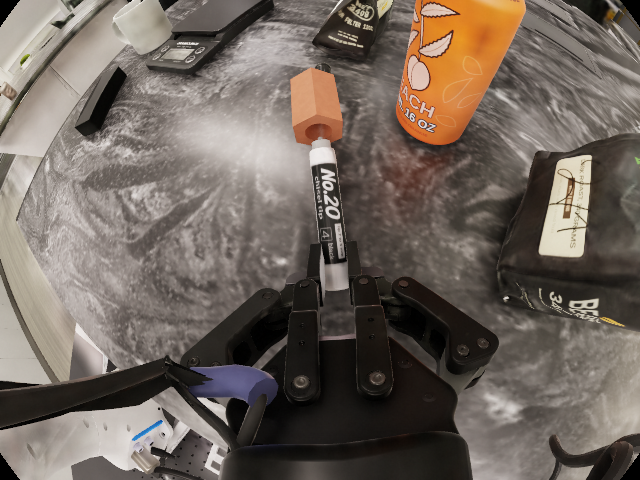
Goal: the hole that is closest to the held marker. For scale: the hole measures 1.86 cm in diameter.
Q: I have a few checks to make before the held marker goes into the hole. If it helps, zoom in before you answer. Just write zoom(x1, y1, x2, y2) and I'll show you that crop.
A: zoom(240, 90, 390, 240)
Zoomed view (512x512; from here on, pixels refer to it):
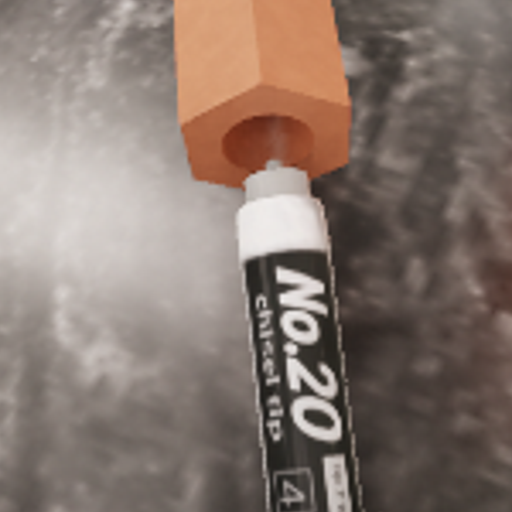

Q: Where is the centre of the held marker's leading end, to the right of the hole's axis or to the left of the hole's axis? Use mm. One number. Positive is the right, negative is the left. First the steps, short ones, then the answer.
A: Leading end at (273, 159), hole at (268, 143)
Gap along the axis ≈ 3.5 mm
Pushed straight in, it lands at (271, 145)
Its miss has a component of 3.6 px to the right
Scale that way ≈ 5.01 px/mm
Offset = 3.6 / 5.01 = 0.7 mm
Answer: 0.7

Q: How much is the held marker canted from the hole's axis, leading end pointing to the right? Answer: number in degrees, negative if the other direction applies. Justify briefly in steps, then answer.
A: Leading end at (273, 159)
50 mm back along its center line: (303, 406)
If it were straight, that would be at (299, 386)
The difference has a component of 2.6 px to the right
At about 5.46 px/mm, that's 2.6 / 5.46 = 0.5 mm
Its tail end leans asin(0.5 / 50) = 1° that way, so its leading end points to the left
Answer: -1

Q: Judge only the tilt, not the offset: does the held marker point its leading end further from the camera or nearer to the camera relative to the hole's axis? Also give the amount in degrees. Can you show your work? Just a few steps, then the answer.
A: If it were straight, the held marker would be seen about 53° from end-on
It's seen about 70° from end-on
Its tail end leans 70 - 53 = 17° further from the camera, so its leading end points nearer to the camera
Answer: 17 degrees nearer
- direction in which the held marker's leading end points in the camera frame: [-0.11, -0.99, -0.05]
